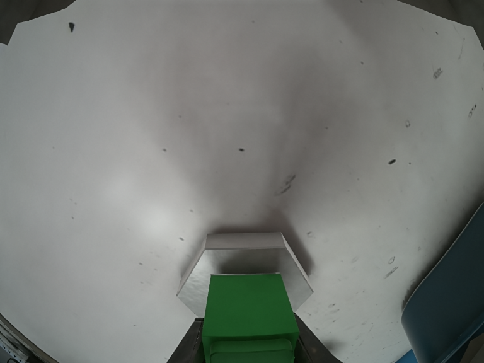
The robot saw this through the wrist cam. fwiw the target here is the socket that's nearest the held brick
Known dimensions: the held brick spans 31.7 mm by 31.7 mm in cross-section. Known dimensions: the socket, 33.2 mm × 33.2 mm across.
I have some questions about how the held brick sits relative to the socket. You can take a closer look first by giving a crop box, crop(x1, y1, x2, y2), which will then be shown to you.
crop(160, 173, 350, 363)
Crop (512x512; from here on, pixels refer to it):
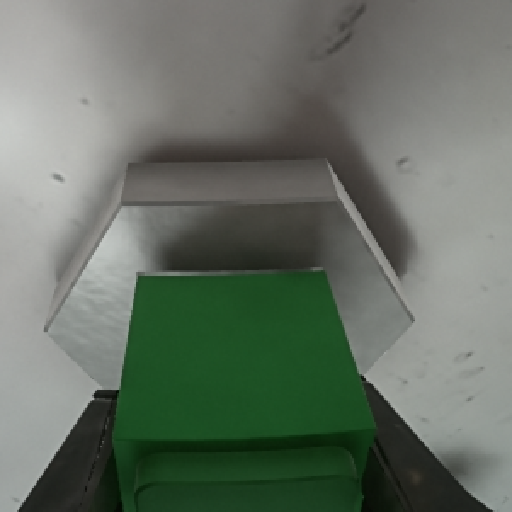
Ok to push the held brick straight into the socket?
No. Tilt the held brick's rear end 7.5 degrees away from the viewer, pivoting on its leading end. Shift the held brick 5 mm away from the viewer. Then guide it straight in.
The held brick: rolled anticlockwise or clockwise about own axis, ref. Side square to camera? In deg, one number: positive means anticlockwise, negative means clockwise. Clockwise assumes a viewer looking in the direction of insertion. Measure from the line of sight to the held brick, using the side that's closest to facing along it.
-3.0
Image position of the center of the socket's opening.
[230, 335]
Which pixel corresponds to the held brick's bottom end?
[231, 346]
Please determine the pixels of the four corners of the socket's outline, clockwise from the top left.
[136, 271], [323, 267], [311, 386], [150, 390]
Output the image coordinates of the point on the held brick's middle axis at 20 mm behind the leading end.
[237, 424]
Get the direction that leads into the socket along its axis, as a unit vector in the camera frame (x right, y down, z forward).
[-0.02, -0.31, 0.95]
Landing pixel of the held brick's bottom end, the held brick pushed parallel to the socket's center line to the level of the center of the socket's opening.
[230, 319]
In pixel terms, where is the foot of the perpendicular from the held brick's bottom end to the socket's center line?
[231, 363]
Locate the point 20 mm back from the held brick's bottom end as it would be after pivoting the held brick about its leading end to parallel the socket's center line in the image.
[236, 434]
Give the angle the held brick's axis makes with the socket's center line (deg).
7.5
